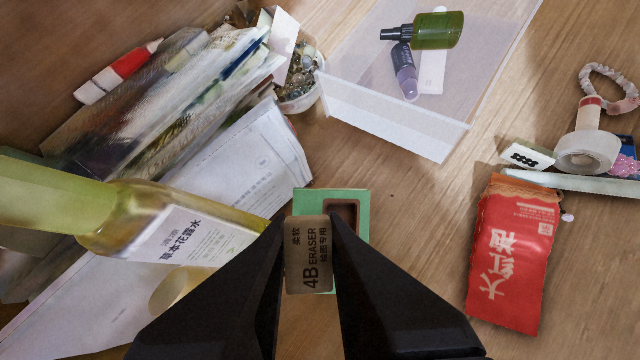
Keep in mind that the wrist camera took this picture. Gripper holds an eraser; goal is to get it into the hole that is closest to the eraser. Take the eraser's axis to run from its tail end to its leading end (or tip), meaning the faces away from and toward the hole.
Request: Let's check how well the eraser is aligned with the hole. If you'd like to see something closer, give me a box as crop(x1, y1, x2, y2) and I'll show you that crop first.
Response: crop(210, 150, 360, 300)
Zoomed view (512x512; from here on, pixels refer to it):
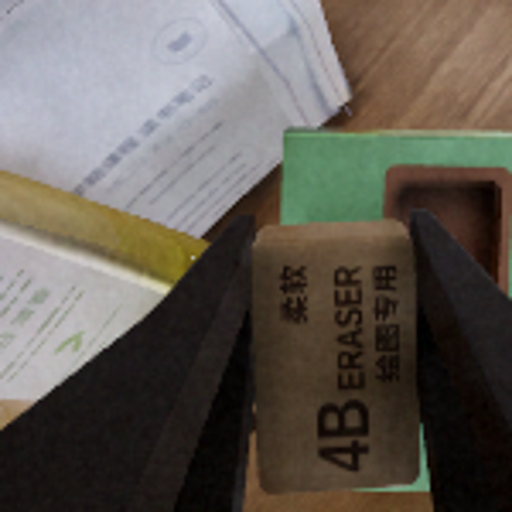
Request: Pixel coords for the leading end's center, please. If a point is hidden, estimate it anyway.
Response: [335, 334]
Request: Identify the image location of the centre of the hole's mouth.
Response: [446, 264]
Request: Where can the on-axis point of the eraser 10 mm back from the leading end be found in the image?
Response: [335, 358]
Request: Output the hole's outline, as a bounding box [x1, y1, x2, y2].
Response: [390, 180, 502, 346]
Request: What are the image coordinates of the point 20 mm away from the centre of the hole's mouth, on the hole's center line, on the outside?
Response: [459, 290]
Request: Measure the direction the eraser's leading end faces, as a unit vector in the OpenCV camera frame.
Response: [-0.06, -0.05, 1.00]
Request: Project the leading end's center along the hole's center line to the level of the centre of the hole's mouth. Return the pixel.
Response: [337, 256]
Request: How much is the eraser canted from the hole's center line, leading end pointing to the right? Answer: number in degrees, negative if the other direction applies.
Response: -0.6
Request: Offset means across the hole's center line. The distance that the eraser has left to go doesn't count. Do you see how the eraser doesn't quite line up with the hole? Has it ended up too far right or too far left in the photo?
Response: It's ended up too far left.
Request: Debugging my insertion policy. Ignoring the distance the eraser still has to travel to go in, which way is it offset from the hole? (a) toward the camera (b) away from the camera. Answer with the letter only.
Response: a
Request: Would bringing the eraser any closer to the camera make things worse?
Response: Yes
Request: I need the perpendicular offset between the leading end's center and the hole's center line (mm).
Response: 26.0
